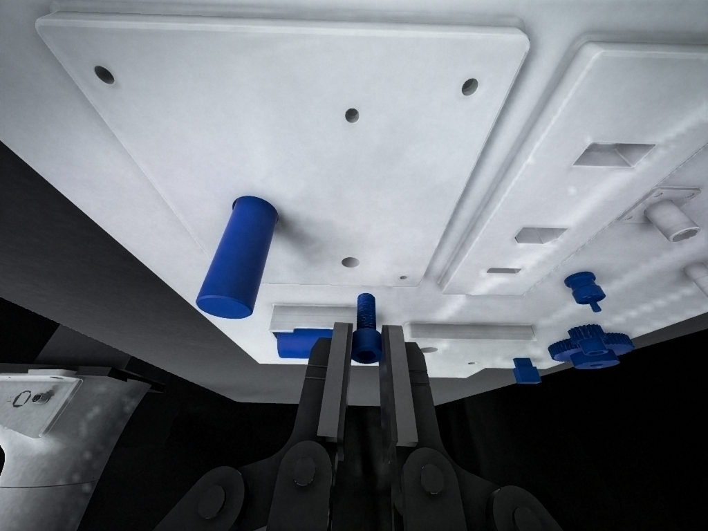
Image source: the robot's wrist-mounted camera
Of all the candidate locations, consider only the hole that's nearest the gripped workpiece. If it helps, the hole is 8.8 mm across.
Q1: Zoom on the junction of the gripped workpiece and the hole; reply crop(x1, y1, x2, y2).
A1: crop(280, 240, 420, 380)
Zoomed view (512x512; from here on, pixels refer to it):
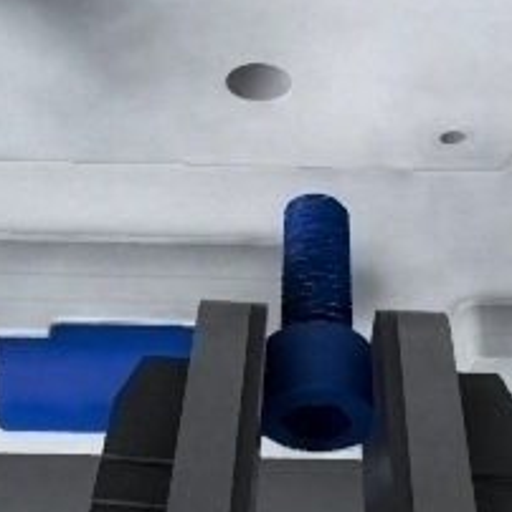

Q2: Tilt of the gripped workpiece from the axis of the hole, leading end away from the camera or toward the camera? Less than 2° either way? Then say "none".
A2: away

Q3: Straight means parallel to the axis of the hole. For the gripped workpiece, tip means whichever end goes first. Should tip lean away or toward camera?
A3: toward

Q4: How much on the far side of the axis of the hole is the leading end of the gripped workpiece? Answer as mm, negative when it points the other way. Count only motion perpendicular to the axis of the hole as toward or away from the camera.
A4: -0.1

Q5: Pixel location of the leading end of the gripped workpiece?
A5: [316, 214]

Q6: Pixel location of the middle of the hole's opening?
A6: [259, 83]

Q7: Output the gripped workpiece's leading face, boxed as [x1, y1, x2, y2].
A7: [283, 191, 349, 235]

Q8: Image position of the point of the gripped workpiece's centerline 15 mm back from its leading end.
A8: [316, 314]

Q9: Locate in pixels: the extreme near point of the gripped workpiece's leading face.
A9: [317, 191]

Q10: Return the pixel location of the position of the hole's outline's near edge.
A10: [258, 64]

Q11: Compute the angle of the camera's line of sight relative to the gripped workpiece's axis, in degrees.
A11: 48

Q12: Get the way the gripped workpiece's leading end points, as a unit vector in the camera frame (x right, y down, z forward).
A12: [0.04, -0.65, 0.76]

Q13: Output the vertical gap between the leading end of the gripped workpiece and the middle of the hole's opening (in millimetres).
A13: 20.0

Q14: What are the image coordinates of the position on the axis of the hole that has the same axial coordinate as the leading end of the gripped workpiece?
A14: [256, 213]

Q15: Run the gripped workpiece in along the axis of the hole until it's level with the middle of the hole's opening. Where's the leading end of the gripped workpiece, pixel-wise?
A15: [314, 83]
